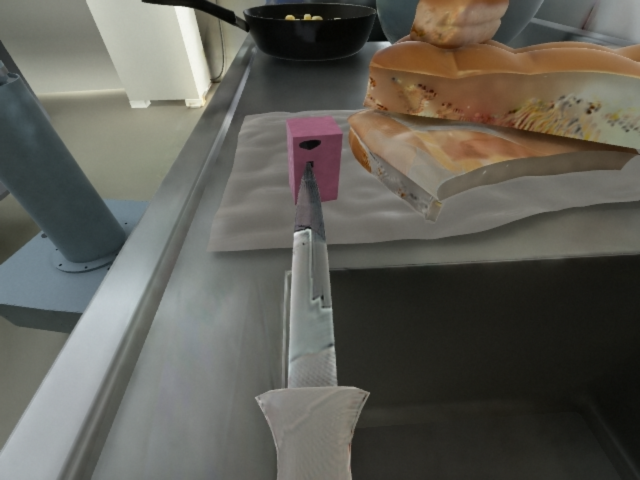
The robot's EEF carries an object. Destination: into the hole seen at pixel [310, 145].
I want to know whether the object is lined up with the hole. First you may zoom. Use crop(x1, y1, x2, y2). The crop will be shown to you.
crop(260, 110, 360, 210)
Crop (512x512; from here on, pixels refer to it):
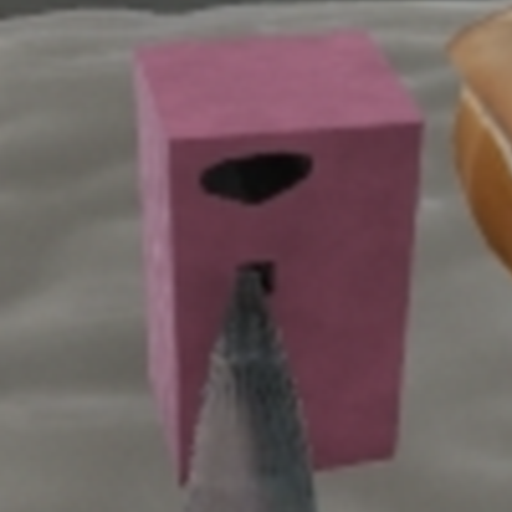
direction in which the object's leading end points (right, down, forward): [-0.04, -0.78, 0.63]
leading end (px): (247, 274)
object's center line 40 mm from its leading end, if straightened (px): (315, 448)
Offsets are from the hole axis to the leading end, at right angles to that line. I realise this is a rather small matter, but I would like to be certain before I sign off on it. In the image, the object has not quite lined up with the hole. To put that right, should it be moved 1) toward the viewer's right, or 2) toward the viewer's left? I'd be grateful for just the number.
1
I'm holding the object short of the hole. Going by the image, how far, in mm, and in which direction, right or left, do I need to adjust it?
6.1 mm, right
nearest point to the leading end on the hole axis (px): (284, 243)
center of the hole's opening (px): (256, 179)
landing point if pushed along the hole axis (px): (221, 209)
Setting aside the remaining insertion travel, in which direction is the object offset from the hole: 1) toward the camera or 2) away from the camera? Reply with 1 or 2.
2
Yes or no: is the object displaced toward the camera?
No
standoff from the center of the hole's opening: 18.5 mm
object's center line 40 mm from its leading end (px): (251, 484)
